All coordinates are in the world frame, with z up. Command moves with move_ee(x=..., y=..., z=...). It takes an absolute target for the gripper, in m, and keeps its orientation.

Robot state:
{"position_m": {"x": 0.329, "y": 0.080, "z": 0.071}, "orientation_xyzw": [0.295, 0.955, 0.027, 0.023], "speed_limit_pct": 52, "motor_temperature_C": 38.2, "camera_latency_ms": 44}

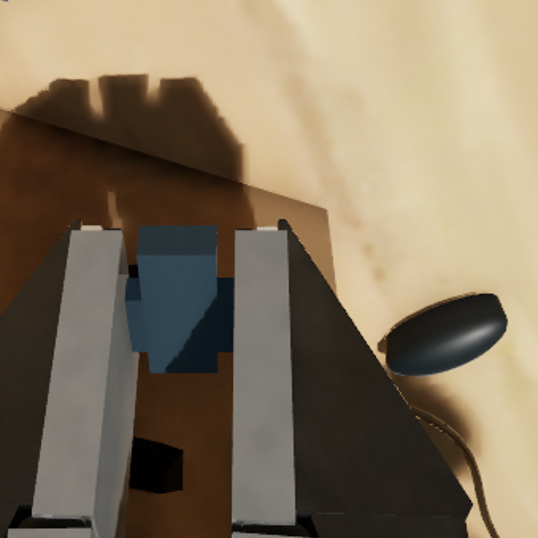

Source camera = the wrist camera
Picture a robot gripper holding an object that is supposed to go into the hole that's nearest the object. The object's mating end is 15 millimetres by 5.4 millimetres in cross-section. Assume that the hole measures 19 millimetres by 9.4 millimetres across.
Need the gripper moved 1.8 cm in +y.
move_ee(x=0.329, y=0.098, z=0.071)
